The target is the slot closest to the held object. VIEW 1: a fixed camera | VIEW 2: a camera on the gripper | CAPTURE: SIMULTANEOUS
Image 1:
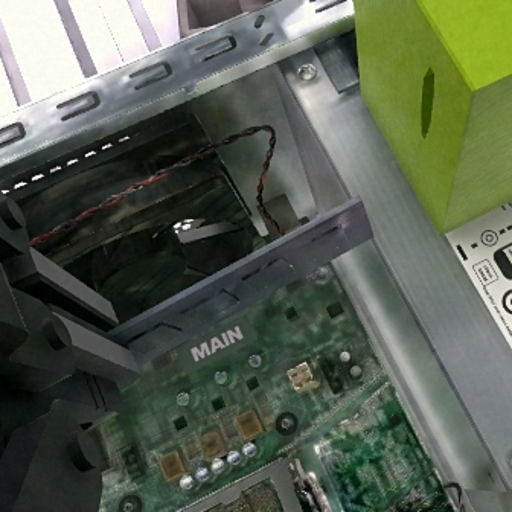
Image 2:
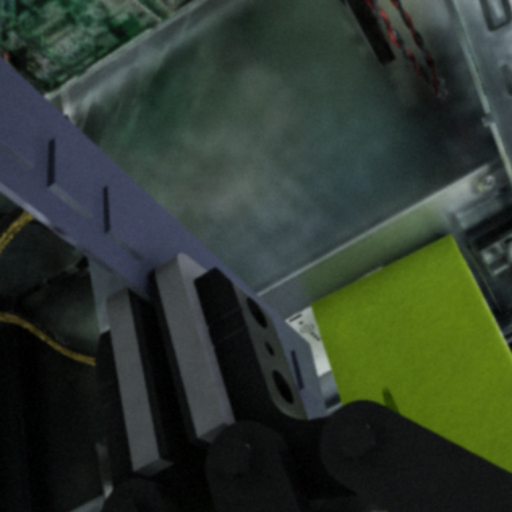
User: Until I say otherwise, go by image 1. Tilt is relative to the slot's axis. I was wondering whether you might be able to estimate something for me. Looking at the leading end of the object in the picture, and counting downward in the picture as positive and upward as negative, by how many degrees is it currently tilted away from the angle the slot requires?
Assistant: -3°
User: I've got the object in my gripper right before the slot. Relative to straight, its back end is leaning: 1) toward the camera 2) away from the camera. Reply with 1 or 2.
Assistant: 2
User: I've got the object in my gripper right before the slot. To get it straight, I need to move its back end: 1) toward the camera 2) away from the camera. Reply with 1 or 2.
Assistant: 1
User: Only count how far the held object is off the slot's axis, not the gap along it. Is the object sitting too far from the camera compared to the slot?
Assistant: Yes
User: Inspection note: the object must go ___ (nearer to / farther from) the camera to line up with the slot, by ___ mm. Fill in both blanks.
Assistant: Nearer to, 7.3 mm
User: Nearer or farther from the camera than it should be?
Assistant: farther
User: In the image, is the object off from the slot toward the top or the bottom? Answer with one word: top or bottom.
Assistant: bottom
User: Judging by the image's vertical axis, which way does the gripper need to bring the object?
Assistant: Up
